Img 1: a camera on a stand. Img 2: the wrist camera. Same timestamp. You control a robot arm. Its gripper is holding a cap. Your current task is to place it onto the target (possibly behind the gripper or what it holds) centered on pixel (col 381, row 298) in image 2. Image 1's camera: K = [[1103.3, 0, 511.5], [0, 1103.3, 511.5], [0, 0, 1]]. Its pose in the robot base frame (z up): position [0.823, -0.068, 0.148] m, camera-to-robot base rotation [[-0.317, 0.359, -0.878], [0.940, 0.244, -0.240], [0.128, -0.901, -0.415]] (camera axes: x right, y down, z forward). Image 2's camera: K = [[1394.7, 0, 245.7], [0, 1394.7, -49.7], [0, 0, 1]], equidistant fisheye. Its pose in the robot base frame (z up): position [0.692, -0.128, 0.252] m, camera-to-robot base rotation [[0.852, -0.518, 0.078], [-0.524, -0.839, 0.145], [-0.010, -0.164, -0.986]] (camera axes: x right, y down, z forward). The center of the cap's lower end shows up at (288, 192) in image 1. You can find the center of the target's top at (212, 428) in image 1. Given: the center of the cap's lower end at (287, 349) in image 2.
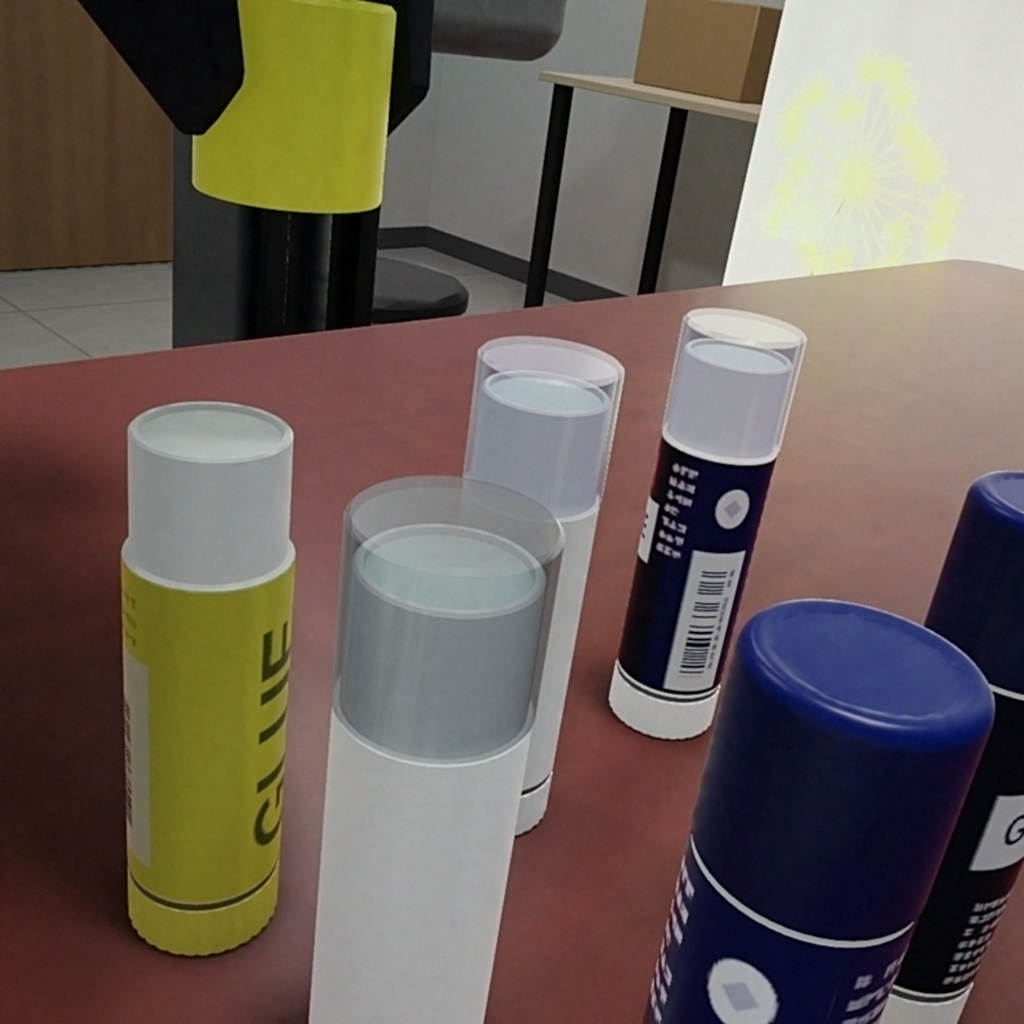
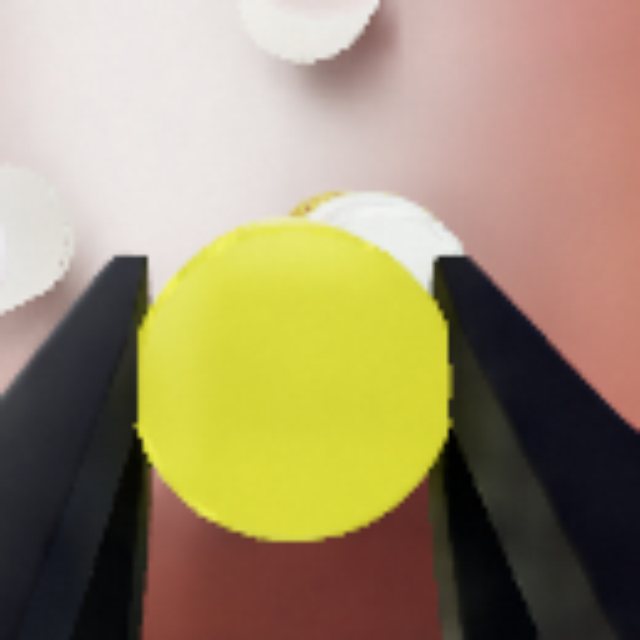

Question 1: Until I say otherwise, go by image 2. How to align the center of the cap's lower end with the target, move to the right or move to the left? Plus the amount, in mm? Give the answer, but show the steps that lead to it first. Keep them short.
Leading end at (287, 349), target at (381, 298)
Gap along the axis ≈ 32.0 mm
Pushed straight on, it lands at (282, 316)
Its miss has a component of 99.4 px to the left
Scale that way ≈ 8.56 px/mm
Offset = 99.4 / 8.56 = 11.6 mm
=> Right, 11.6 mm
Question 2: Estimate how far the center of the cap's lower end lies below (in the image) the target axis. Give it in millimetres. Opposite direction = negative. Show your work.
Leading end at (287, 349), target at (381, 298)
Gap along the axis ≈ 32.0 mm
Pushed straight on, it lands at (282, 316)
Its miss has a component of 17.0 px toward the bottom of the picture
Scale that way ≈ 8.45 px/mm
Offset = 17.0 / 8.45 = 2.0 mm
=> 2.0
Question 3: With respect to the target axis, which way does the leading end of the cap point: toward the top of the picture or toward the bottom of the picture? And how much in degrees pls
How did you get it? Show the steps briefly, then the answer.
Leading end at (287, 349)
20 mm back along its center line: (292, 377)
If it were straight, that would be at (292, 378)
The difference has a component of 1.2 px toward the top of the picture
At about 12.25 px/mm, that's 1.2 / 12.25 = 0.1 mm
Its back end leans asin(0.1 / 20) = 0° that way
=> 0°
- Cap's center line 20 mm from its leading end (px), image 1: (295, 34)
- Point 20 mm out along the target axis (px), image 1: (214, 288)
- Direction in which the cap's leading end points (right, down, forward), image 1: [-0.13, 0.90, 0.42]
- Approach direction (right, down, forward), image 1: [-0.13, 0.90, 0.42]
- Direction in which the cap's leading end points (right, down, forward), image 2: [0.01, 0.17, 0.99]
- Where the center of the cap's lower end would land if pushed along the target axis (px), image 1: (278, 413)
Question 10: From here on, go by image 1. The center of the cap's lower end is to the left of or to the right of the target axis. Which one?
Right
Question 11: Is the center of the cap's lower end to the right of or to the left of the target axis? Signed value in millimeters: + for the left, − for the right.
-9.3
